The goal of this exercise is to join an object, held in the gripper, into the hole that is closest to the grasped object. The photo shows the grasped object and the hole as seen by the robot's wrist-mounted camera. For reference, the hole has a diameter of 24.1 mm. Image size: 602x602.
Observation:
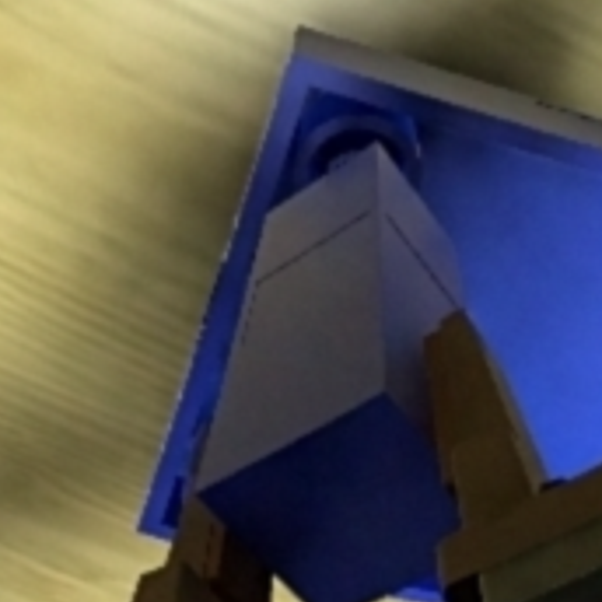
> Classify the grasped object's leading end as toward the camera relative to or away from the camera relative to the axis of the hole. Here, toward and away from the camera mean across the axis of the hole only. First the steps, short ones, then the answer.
Leading end at (360, 189), hole at (357, 175)
Gap along the axis ≈ 4.7 mm
Pushed straight in, it lands at (360, 182)
Its miss has a component of 6.9 px away from the camera
Scale that way ≈ 3.75 px/mm
Offset = 6.9 / 3.75 = 1.8 mm
Final answer: Away

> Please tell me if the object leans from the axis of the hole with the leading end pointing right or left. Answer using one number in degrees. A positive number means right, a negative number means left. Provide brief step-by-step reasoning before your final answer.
Leading end at (360, 189)
50 mm back along its center line: (358, 279)
If it were straight, that would be at (361, 287)
The difference has a component of 3.2 px left
At about 5.14 px/mm, that's 3.2 / 5.14 = 0.6 mm
Its tail end leans asin(0.6 / 50) = 1° that way, so its leading end points right
Final answer: 1

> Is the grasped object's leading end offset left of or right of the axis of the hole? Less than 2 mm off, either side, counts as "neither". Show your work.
Leading end at (360, 189), hole at (357, 175)
Gap along the axis ≈ 4.7 mm
Pushed straight in, it lands at (360, 182)
Its miss has a component of 2.4 px right
Scale that way ≈ 4.07 px/mm
Offset = 2.4 / 4.07 = 0.6 mm
Final answer: neither
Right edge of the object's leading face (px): (402, 188)
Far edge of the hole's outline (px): (358, 220)
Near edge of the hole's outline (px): (357, 127)
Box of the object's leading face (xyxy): [318, 150, 402, 227]
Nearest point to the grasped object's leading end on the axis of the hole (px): (357, 182)
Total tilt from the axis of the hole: 2 degrees
